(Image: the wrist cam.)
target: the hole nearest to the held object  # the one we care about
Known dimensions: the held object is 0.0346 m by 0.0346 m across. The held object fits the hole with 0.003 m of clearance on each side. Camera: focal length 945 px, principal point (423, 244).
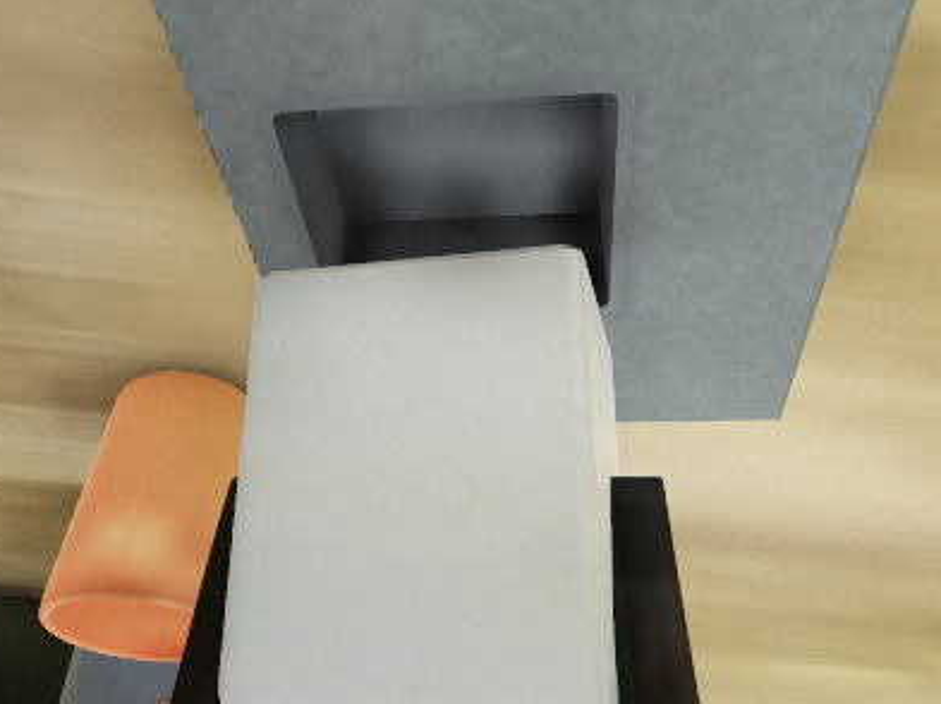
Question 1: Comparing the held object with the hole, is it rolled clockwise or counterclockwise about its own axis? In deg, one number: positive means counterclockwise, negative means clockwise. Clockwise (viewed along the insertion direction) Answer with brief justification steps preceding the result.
Across its leading end, its midline runs from (312, 324) to (598, 301)
Matched to the hole, that would run from (306, 317) to (598, 308)
So it's rolled about 8° counterclockwise
=> +8
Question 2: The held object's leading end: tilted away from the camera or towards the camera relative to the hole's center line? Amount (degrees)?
towards, 16°
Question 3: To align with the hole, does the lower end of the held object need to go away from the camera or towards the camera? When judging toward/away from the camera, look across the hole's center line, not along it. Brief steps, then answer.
Leading end at (449, 313), hole at (456, 220)
Gap along the axis ≈ 16.8 mm
Pushed straight in, it lands at (453, 208)
Its miss has a component of 11.8 px towards the camera
Scale that way ≈ 5.17 px/mm
Offset = 11.8 / 5.17 = 2.3 mm
=> away
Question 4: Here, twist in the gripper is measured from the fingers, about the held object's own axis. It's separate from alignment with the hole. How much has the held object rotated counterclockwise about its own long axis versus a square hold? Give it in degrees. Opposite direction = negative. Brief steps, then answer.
Across its leading end, its midline runs from (312, 324) to (598, 301)
Square in the fingers, that would run from (306, 317) to (598, 309)
So it's rolled about 8° counterclockwise
=> +8
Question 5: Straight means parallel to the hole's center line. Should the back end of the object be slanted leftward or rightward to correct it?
It should be slanted leftward.
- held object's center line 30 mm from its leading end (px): (449, 582)
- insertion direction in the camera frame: [0.05, -0.76, 0.65]
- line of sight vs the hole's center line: 48°
